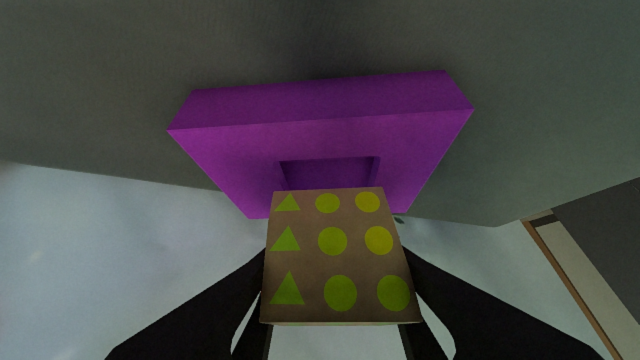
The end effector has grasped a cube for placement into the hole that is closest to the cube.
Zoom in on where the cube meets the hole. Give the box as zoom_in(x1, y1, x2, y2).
zoom_in(150, 60, 450, 360)
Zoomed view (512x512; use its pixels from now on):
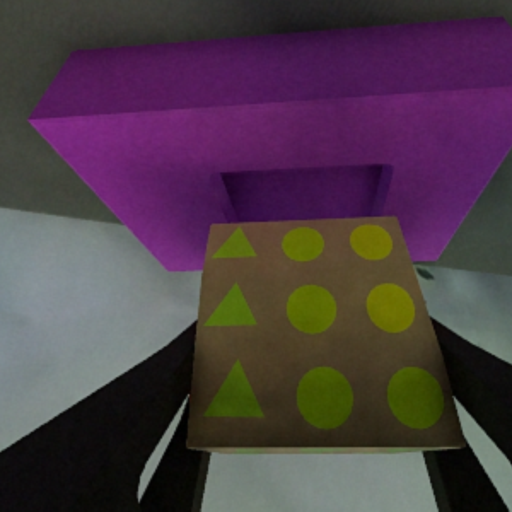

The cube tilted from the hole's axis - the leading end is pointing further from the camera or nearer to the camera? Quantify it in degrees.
3 degrees further

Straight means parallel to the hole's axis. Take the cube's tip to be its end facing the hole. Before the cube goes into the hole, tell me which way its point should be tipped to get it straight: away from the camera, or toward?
Toward

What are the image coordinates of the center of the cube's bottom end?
x=306, y=263

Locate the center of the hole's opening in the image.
x=303, y=218

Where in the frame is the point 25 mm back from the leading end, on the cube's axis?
x=308, y=332

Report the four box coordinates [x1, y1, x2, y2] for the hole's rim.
[205, 162, 396, 256]

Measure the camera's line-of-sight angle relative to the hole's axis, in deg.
58
